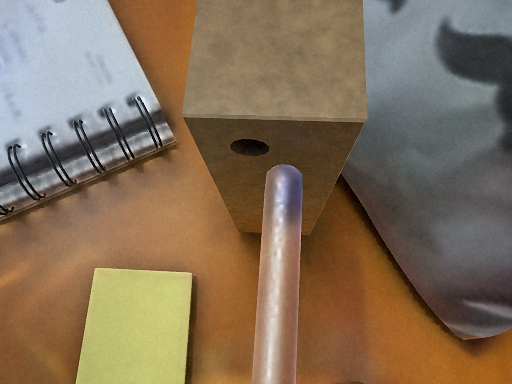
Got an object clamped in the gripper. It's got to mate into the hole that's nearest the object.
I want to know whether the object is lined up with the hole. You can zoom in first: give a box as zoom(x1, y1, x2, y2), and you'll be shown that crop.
zoom(180, 120, 420, 360)
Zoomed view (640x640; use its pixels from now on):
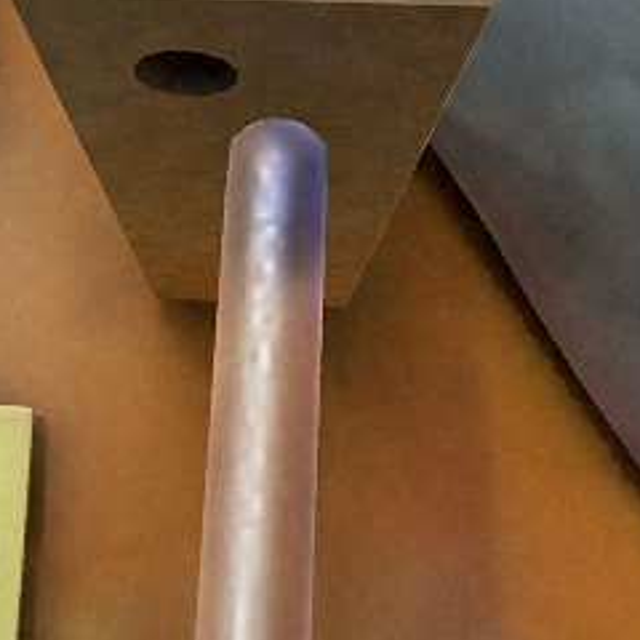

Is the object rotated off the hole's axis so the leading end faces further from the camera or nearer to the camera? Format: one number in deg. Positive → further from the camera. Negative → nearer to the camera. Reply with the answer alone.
-1

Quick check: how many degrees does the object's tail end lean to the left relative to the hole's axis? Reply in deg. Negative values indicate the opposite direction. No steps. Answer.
1

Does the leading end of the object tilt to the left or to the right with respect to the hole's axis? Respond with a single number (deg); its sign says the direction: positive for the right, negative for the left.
1

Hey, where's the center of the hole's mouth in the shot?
(185, 74)

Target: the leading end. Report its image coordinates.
(279, 129)

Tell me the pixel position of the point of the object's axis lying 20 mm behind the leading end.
(264, 407)

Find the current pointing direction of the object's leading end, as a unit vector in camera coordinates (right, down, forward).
[0.07, -0.95, 0.29]

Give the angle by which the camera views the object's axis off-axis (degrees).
69

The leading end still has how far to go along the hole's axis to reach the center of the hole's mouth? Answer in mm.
4 mm

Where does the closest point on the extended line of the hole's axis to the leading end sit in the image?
(182, 125)

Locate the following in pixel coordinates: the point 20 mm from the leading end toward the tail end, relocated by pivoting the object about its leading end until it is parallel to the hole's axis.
(268, 406)

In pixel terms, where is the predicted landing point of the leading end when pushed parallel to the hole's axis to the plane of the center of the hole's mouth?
(281, 78)
